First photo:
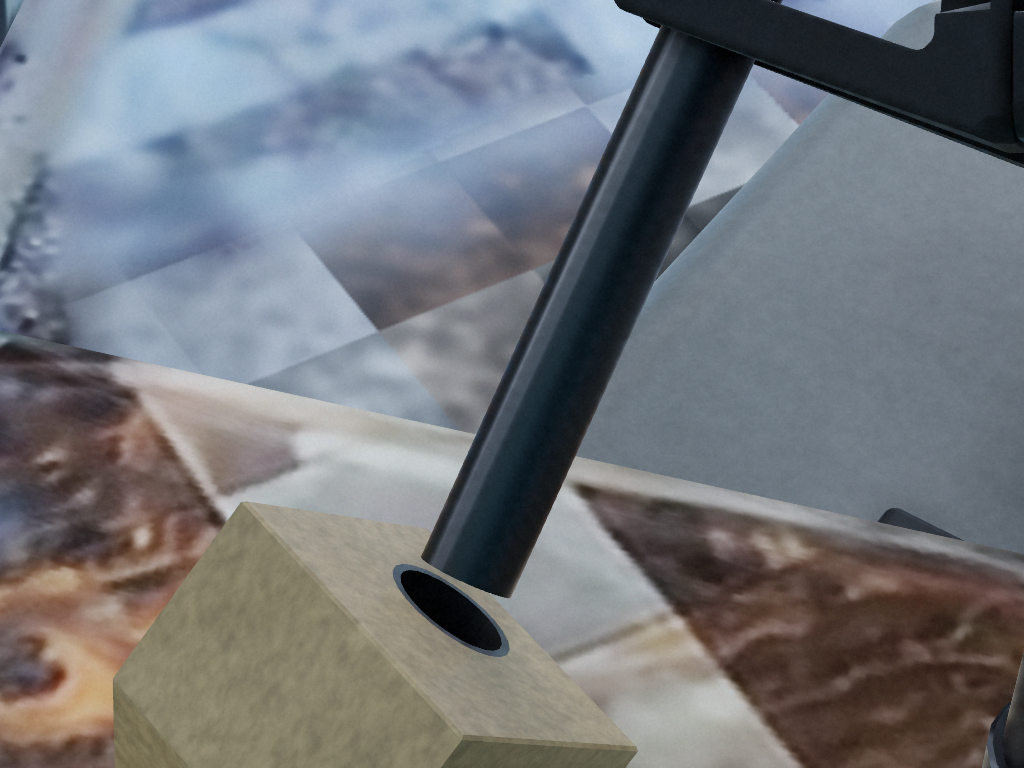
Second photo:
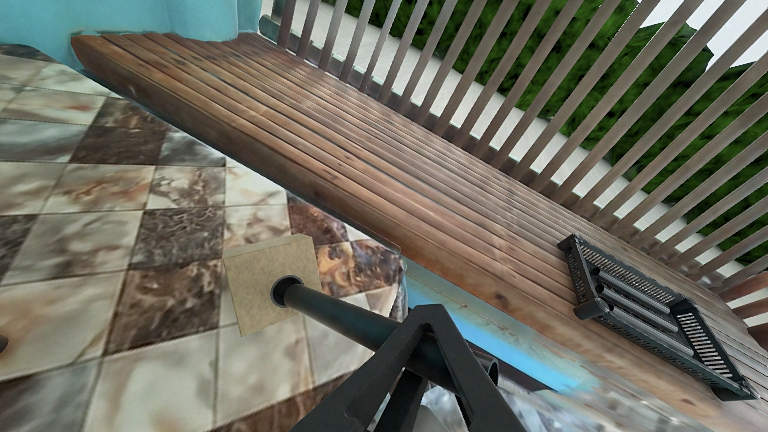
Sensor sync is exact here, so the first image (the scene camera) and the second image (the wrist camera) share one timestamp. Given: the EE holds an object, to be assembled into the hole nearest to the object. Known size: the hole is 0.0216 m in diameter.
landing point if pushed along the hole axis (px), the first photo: [449, 599]
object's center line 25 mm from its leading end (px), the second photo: [313, 303]
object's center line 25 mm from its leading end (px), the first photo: [524, 448]
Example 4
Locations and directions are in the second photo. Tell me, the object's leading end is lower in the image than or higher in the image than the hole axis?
lower
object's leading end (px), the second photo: [294, 295]
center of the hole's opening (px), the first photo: [451, 610]
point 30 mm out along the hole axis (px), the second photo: [297, 304]
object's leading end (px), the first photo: [466, 576]
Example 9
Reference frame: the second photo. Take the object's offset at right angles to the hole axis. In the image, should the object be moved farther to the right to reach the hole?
No
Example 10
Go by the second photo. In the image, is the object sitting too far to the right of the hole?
Yes
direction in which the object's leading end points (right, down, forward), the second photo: [-0.76, -0.02, 0.65]
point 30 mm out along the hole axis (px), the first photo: [550, 478]
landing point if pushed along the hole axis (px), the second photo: [293, 293]
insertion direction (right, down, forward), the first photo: [-0.58, 0.78, 0.26]
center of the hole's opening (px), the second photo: [288, 291]
